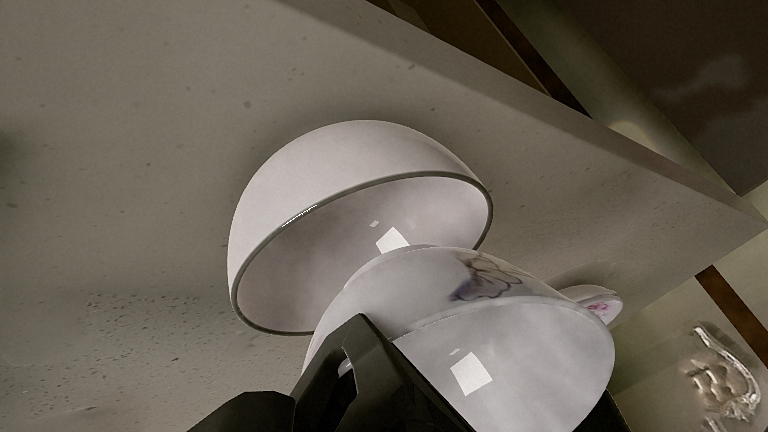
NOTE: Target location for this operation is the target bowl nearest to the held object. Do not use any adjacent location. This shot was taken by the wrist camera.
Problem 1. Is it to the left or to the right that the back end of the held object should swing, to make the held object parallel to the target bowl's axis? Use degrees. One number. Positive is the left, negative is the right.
-1.4
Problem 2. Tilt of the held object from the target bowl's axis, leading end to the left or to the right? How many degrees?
right, 1.4°
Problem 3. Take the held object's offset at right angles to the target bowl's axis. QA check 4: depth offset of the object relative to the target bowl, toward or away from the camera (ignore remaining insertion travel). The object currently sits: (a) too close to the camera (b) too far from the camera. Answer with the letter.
b
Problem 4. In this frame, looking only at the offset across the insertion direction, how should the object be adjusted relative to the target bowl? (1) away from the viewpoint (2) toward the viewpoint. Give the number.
2
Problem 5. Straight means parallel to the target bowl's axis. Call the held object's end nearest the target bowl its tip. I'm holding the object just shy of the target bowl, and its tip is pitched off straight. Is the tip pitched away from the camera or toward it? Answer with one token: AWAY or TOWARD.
AWAY
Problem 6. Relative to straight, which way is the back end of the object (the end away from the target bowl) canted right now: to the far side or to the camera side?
Camera side
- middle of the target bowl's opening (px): (370, 266)
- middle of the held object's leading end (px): (404, 297)
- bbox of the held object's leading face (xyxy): [336, 243, 469, 344]
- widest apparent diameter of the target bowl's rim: 271 px
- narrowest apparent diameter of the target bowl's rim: 123 px
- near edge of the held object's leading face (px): (385, 251)
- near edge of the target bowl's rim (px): (337, 199)
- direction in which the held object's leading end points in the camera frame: [-0.28, -0.60, 0.75]
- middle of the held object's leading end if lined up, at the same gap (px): (381, 293)
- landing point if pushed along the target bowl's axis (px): (393, 272)
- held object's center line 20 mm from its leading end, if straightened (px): (424, 340)
